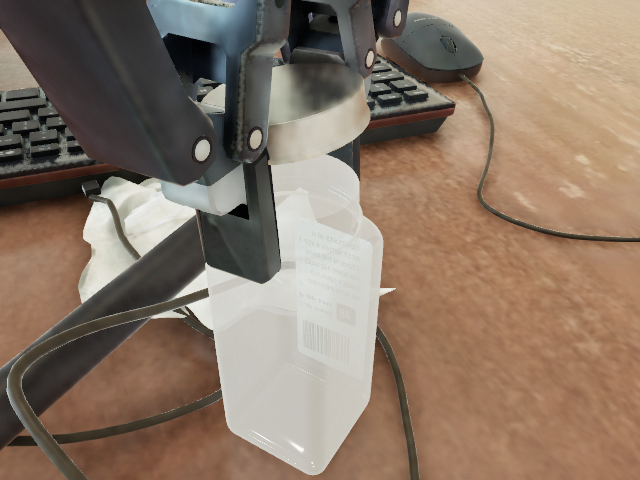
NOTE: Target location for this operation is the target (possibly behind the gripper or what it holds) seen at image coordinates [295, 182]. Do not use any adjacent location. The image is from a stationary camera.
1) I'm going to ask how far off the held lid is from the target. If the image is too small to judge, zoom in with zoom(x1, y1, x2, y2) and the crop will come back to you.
zoom(180, 20, 460, 300)
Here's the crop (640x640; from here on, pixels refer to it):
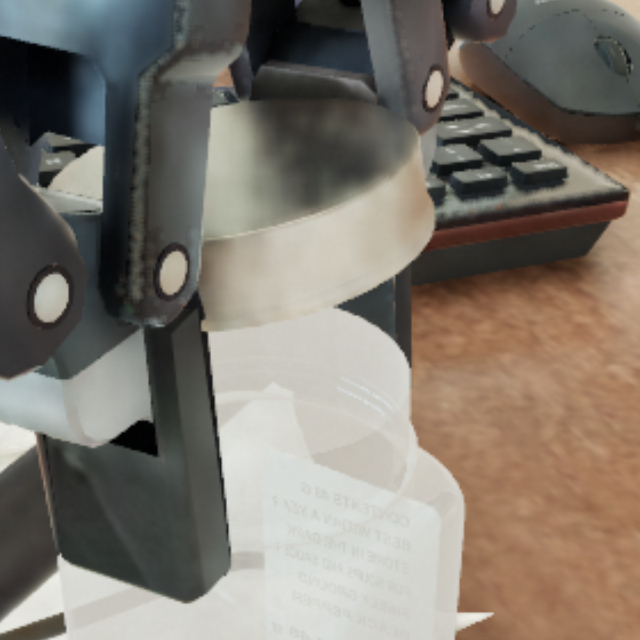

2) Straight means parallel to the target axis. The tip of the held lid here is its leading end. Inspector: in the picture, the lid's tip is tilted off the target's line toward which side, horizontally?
Right

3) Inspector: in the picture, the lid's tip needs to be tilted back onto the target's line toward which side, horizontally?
Left

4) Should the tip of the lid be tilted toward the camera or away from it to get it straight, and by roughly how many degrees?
Away from the camera, 5°

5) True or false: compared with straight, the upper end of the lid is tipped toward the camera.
False

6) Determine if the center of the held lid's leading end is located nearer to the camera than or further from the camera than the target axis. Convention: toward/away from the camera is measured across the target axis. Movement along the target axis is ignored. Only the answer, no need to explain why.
further

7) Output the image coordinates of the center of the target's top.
(264, 370)

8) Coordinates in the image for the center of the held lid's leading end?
(246, 247)

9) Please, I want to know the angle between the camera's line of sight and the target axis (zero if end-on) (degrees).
58°

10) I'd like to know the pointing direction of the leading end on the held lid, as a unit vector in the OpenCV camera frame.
[0.16, 0.83, 0.54]

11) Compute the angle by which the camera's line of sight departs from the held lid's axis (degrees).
68°

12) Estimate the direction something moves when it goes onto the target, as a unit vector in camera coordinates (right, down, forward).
[-0.02, 0.79, 0.61]

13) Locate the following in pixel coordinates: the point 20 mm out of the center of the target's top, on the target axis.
(264, 222)

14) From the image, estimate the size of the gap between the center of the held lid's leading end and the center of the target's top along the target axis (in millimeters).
14.8 mm

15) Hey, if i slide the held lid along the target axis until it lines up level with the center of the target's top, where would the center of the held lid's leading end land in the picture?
(247, 354)
